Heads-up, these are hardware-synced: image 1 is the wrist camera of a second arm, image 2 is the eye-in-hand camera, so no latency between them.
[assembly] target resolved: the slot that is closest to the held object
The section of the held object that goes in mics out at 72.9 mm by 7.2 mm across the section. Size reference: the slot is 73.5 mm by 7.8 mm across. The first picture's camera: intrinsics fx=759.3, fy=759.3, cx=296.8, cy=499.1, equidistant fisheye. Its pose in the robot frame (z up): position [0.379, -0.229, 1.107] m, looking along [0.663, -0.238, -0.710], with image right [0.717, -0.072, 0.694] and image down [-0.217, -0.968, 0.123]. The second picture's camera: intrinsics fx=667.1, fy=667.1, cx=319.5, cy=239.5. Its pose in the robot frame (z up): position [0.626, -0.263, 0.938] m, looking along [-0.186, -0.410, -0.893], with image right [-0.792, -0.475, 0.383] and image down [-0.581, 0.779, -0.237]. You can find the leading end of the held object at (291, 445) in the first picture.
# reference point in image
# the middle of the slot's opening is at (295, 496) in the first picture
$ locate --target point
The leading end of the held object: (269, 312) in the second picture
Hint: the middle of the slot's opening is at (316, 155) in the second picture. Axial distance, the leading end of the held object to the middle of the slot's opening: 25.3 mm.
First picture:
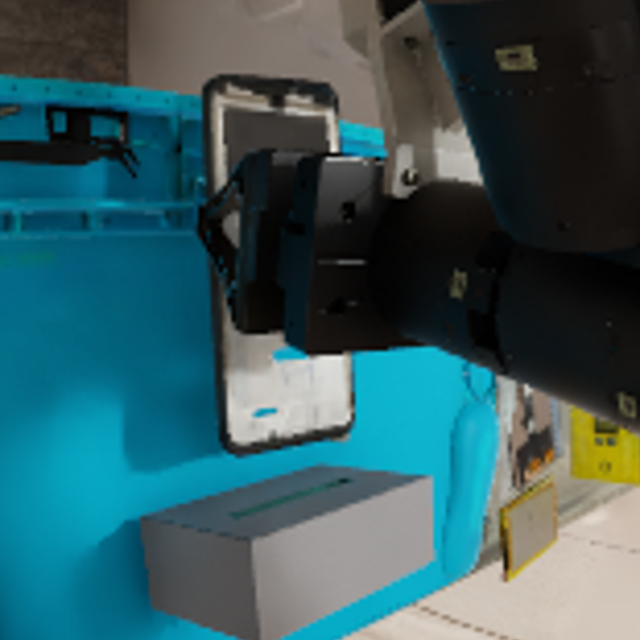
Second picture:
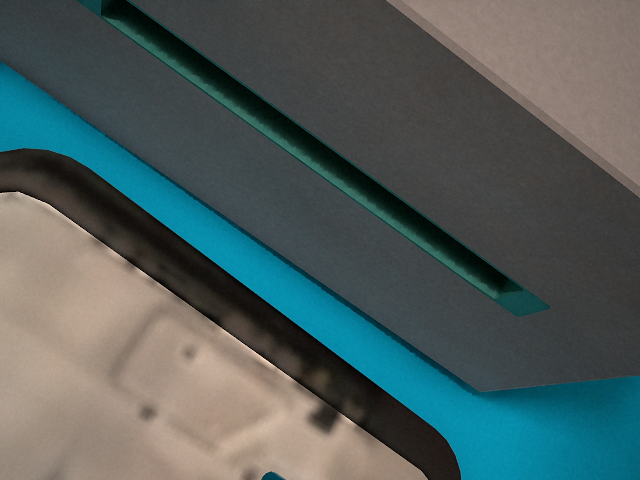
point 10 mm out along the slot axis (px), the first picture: (294, 475)
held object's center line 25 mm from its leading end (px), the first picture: (288, 391)
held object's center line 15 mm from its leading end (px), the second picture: (205, 419)
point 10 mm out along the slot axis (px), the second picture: (282, 207)
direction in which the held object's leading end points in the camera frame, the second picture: [0.47, -0.78, 0.42]
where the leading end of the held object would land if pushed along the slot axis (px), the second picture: (360, 164)
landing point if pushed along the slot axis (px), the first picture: (295, 500)

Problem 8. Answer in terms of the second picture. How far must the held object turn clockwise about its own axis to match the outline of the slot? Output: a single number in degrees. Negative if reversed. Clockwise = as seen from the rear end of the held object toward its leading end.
-10

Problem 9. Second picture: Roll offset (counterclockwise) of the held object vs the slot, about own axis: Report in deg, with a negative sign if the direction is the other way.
-10

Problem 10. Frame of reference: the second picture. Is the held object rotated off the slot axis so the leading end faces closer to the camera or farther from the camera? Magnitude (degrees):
1° farther

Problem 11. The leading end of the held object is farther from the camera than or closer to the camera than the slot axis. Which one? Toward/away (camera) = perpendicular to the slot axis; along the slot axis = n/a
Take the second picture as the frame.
closer

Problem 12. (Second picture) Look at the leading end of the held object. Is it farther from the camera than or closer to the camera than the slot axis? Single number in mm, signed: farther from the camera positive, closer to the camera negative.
-5

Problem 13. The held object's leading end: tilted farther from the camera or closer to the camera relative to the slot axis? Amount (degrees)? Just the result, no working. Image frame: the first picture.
1° farther

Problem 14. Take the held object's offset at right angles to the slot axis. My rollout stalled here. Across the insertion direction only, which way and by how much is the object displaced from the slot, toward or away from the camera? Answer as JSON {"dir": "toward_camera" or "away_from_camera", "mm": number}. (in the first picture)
{"dir": "toward_camera", "mm": 8}
